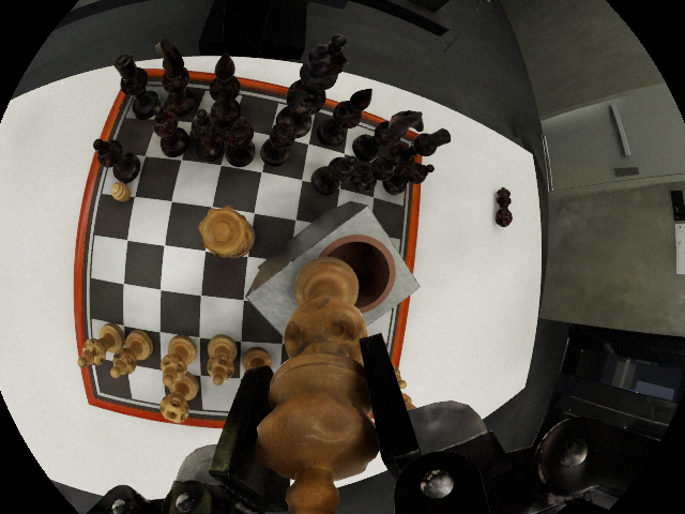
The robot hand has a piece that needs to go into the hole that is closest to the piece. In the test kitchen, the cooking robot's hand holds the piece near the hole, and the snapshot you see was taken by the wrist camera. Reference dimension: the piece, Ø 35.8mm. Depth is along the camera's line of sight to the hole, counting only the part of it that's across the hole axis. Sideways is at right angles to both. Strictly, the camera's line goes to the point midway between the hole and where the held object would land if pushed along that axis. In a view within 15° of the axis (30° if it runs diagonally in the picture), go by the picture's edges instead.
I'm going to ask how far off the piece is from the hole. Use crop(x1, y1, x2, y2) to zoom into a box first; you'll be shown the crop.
crop(160, 150, 520, 510)
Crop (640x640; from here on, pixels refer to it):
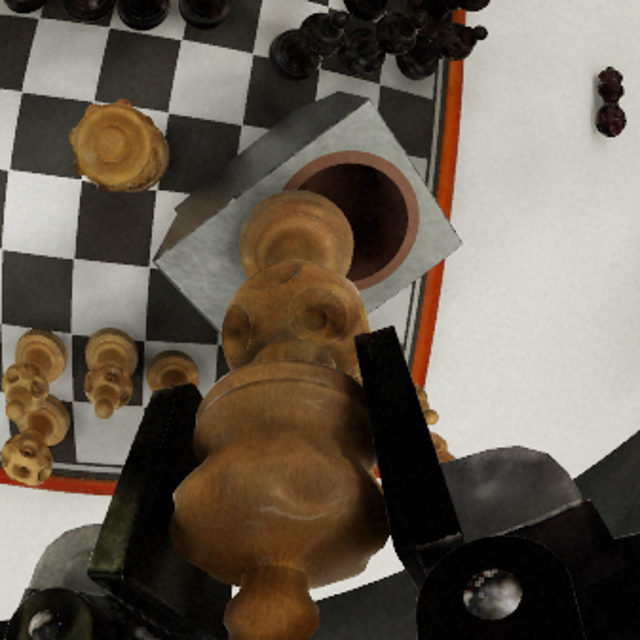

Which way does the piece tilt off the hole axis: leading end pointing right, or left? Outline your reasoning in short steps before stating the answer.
Leading end at [296, 243]
50 mm back along its center line: [297, 330]
If it were straight, that would be at [316, 328]
The difference has a component of 18.2 px left
At about 4.64 px/mm, that's 18.2 / 4.64 = 3.9 mm
Its tail end leans asin(3.9 / 50) = 4° that way, so its leading end points right
So: Right

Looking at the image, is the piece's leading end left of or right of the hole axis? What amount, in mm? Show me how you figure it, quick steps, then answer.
Leading end at [296, 243], hole at [347, 225]
Gap along the axis ≈ 2.5 mm
Pushed straight in, it lands at [295, 240]
Its miss has a component of 54.4 px left
Scale that way ≈ 3.11 px/mm
Offset = 54.4 / 3.11 = 17.5 mm
So: Left, 17.5 mm
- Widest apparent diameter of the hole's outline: 126 px
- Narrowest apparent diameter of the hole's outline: 116 px
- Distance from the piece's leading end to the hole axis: 17.6 mm
